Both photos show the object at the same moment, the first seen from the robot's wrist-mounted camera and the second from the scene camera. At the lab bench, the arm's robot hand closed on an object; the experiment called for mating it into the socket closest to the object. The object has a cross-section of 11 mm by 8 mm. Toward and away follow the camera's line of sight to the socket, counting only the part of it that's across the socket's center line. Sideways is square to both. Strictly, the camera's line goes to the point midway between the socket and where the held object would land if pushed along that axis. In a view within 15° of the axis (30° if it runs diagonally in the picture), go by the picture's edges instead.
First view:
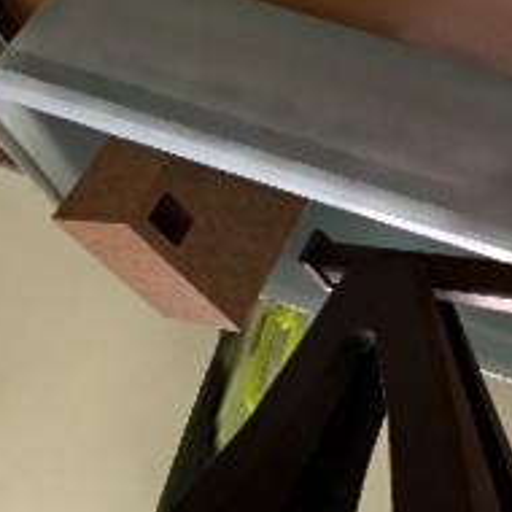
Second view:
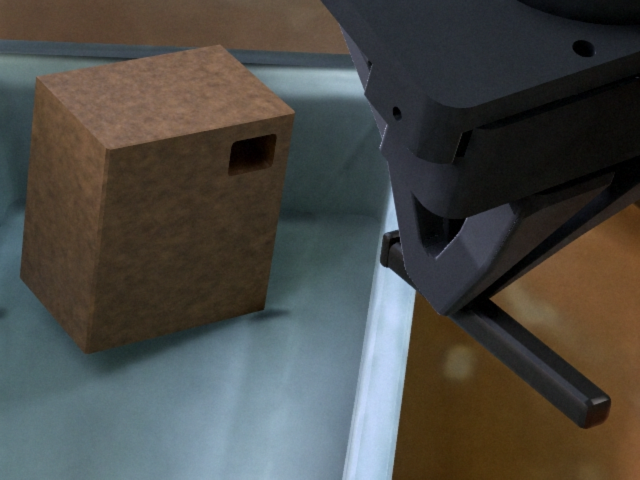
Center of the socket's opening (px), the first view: [171, 219]
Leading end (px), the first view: [317, 259]
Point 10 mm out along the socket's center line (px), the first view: [197, 221]
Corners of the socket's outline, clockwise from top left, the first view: [166, 189], [195, 219], [177, 249], [146, 219]
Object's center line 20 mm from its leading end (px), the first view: [400, 271]
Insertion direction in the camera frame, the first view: [-0.73, -0.03, 0.68]
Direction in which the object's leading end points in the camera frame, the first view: [-0.70, -0.06, 0.71]
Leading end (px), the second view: [400, 242]
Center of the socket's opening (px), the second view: [252, 154]
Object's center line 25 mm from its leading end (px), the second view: [470, 300]
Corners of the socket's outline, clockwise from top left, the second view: [232, 142], [277, 132], [272, 167], [227, 176]
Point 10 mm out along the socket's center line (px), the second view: [275, 176]
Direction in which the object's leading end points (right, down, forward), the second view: [-0.56, -0.48, 0.68]
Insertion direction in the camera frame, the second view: [-0.54, -0.52, 0.66]
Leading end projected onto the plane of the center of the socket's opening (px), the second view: [265, 119]
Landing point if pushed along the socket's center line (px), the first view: [147, 243]
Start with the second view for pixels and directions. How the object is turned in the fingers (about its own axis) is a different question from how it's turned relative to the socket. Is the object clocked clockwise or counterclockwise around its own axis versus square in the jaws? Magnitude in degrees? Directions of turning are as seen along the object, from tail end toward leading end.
6° clockwise
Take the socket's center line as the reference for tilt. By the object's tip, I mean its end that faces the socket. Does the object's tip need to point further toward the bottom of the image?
No
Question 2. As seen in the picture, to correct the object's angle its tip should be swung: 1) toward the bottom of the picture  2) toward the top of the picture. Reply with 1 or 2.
2
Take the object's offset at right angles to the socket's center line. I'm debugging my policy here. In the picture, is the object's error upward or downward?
Upward
